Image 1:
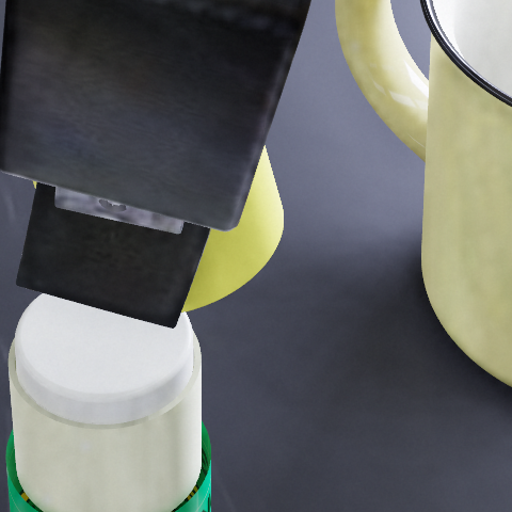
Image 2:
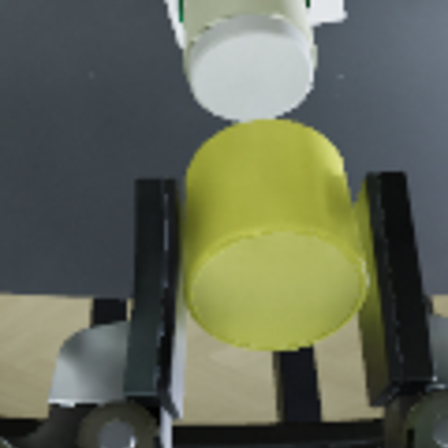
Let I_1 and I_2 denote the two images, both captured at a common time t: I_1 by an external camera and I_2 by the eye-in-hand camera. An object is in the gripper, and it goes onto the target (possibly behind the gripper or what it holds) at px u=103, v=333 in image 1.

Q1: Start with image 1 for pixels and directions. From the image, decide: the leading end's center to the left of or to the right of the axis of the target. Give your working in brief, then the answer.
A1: Leading end at (172, 237), target at (103, 333)
Gap along the axis ≈ 18.8 mm
Pushed straight on, it lands at (174, 336)
Its miss has a component of 70.6 px to the right
Scale that way ≈ 7.22 px/mm
Offset = 70.6 / 7.22 = 9.8 mm
Answer: right
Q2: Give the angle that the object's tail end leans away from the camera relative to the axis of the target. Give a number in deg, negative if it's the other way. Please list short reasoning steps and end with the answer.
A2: Leading end at (172, 237)
10 mm back along its center line: (155, 181)
If it were straight, that would be at (171, 181)
The difference has a component of 1.5 px further from the camera
At about 5.1 px/mm, that's 1.5 / 5.1 = 0.3 mm
Its tail end leans asin(0.3 / 10) = 2° that way, so its leading end points nearer to the camera
Answer: 2
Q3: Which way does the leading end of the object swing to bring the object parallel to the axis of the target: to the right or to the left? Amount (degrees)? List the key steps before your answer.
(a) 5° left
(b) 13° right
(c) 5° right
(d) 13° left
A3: Leading end at (172, 237)
10 mm back along its center line: (155, 181)
If it were straight, that would be at (171, 181)
The difference has a component of 16.6 px to the left
At about 7.65 px/mm, that's 16.6 / 7.65 = 2.2 mm
Its tail end leans asin(2.2 / 10) = 13° that way, so its leading end points to the right
Answer: d
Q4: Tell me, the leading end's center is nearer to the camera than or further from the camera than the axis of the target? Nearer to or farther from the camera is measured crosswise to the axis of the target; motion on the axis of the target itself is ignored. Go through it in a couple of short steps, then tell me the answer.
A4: Image 1: leading end at (172, 237), target at (103, 333)
Image 2: leading end at (265, 184), target at (252, 80)
Let g be the gap along the axis, d the offset away from image 1's camera, and s the offset to the right in image 1
s ≈ 9.8 mm
In image 1 it looks 12.4 mm out along the axis: 0.71 g + 0.71 d - 0.01 s = 12.4
In image 2 it looks 0.3 mm across the axis (right is positive): 0.99 d + 0.14 s = 0.3
Solving: g = 18.7 mm, d = -1.1 mm
Answer: nearer
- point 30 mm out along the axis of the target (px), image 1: (96, 171)
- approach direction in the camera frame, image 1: [0.02, 0.73, 0.68]
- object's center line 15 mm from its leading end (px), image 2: (271, 237)
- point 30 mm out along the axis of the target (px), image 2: (265, 199)
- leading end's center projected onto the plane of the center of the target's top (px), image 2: (257, 114)
